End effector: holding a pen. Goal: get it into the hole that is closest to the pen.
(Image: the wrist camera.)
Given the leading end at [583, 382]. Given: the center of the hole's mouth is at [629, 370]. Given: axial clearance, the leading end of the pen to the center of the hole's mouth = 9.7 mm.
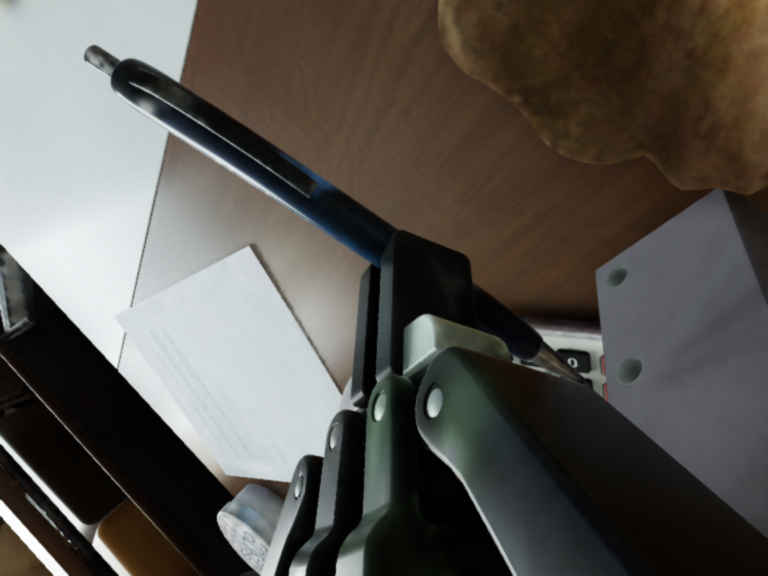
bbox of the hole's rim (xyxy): [618, 356, 642, 383]
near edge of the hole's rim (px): [639, 374]
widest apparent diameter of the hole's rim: 29 px
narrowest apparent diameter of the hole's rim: 21 px
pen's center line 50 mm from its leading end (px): [431, 280]
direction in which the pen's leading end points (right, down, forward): [0.83, 0.54, 0.15]
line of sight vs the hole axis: 48.5°
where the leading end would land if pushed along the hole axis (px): [610, 396]
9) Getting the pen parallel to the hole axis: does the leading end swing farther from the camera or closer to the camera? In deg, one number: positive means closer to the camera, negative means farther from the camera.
-5.3
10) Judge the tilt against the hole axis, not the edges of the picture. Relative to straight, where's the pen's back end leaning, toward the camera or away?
It's leaning away from the camera.
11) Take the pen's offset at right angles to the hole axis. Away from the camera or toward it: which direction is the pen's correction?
Toward the camera.
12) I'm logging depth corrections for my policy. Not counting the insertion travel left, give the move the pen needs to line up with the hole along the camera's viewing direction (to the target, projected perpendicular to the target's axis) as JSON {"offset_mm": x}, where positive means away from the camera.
{"offset_mm": -1.3}
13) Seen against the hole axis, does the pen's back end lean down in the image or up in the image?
up
